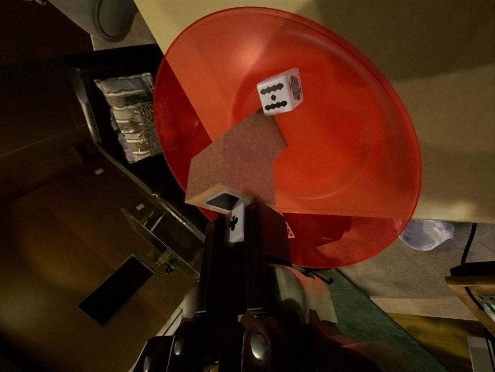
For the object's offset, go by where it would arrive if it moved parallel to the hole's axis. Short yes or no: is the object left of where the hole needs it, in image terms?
No
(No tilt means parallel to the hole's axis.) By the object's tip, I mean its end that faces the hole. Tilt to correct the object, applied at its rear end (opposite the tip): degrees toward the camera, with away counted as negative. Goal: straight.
-12°
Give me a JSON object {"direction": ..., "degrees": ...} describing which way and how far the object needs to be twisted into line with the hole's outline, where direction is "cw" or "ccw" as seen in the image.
{"direction": "cw", "degrees": 6}
